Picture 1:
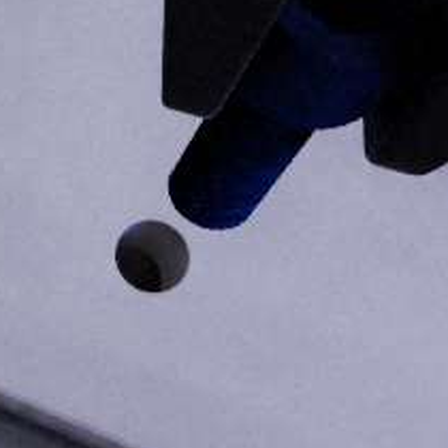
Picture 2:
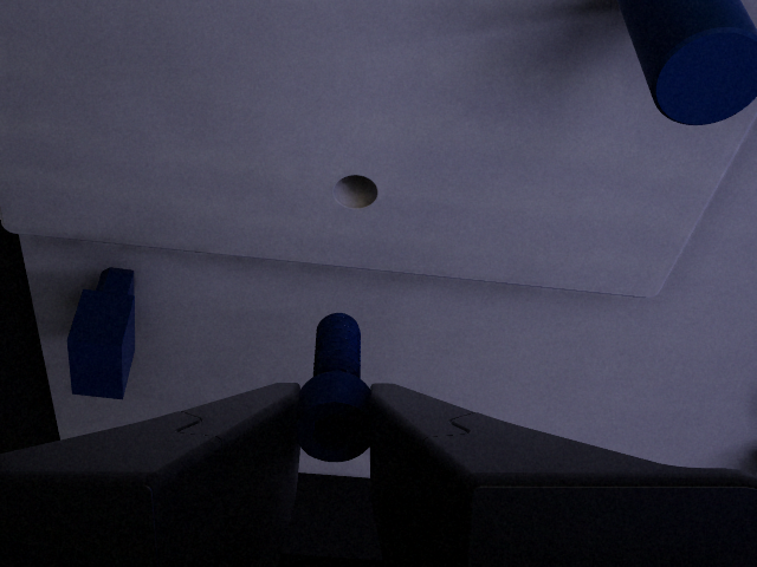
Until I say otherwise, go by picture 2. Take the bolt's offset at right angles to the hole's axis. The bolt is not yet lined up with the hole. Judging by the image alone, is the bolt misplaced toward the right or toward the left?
Toward the left
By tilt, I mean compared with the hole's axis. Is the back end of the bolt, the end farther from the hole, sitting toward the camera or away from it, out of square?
Toward the camera
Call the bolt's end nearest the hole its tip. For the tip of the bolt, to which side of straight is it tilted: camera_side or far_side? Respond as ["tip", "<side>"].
["tip", "far_side"]
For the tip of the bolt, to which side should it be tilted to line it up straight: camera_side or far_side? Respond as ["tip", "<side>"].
["tip", "camera_side"]
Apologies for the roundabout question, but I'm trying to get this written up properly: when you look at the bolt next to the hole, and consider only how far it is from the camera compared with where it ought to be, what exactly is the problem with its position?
It's too far from the camera
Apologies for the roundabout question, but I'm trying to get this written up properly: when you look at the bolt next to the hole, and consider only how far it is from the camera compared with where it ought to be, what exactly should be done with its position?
Move it closer to the camera
